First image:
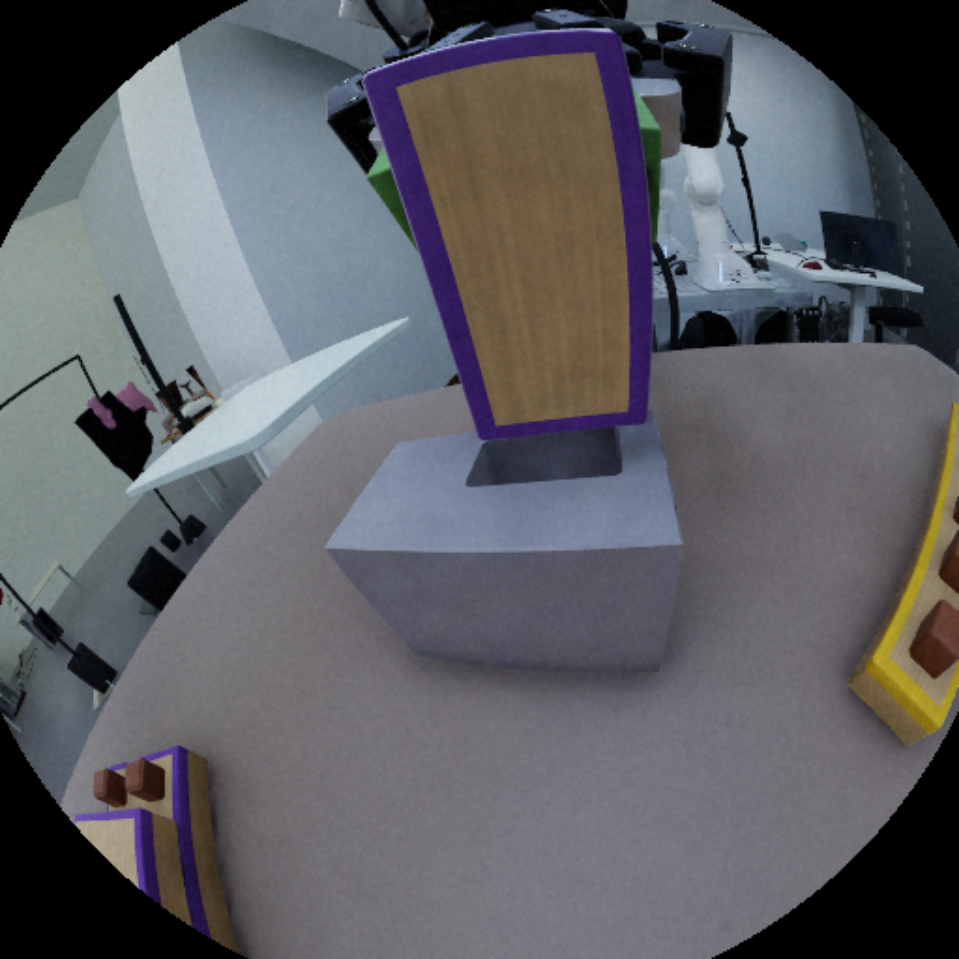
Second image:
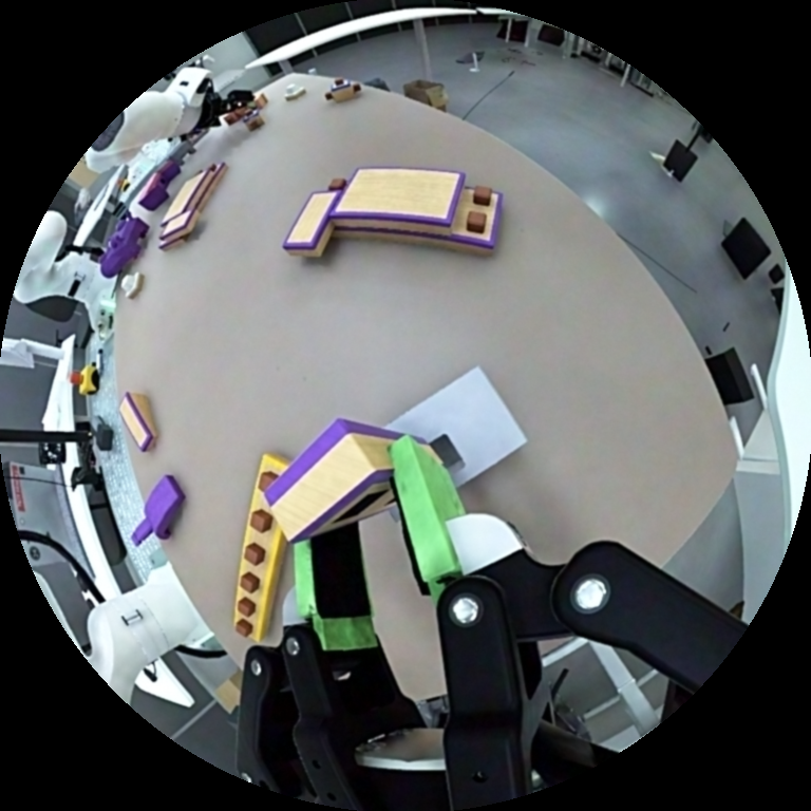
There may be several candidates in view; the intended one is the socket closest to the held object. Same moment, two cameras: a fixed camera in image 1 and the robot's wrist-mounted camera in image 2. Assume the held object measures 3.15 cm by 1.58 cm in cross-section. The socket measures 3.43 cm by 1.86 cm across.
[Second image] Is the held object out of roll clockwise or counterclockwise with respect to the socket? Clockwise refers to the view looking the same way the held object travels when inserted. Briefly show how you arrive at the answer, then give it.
Across its leading end, its midline runs from [395, 459] to [417, 488]
Matched to the socket, that would run from [397, 458] to [415, 490]
So it's rolled about 8° counterclockwise
Answer: Counterclockwise
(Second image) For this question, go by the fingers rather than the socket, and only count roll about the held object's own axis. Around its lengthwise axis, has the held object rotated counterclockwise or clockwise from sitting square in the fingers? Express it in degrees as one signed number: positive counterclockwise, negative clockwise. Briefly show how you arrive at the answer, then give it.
Across its leading end, its midline runs from [395, 459] to [417, 488]
Square in the fingers, that would run from [397, 458] to [415, 490]
So it's rolled about 9° counterclockwise
Answer: 9
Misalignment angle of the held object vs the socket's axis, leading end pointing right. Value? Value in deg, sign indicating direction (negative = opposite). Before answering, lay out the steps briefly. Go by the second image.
Leading end at [406, 474]
50 mm back along its center line: [341, 482]
If it were straight, that would be at [375, 502]
The difference has a component of 34.9 px left
At about 3.66 px/mm, that's 34.9 / 3.66 = 9.5 mm
Its rear end leans asin(9.5 / 50) = 11° that way, so its leading end points right
Answer: 11
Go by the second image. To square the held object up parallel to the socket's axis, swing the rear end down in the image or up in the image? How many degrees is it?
5° down
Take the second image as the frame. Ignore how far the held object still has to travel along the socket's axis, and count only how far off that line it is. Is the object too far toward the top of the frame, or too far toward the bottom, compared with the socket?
Too far toward the bottom
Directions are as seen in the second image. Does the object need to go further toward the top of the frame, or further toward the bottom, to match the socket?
Further toward the top
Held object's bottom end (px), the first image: [560, 408]
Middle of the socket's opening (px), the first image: [544, 455]
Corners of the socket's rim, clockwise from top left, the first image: [483, 441], [618, 426], [623, 474], [463, 487]
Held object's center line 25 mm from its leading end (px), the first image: [543, 287]
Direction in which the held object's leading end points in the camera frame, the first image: [0.23, 0.66, 0.72]
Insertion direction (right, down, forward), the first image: [0.30, 0.77, 0.56]
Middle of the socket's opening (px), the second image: [425, 468]
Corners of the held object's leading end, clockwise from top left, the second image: [370, 481], [422, 436], [446, 465], [390, 509]
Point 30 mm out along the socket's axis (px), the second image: [417, 479]
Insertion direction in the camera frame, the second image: [0.16, 0.09, 0.98]
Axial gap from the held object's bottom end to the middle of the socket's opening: 12.6 mm
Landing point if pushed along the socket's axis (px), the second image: [410, 470]
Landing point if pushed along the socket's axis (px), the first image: [570, 460]
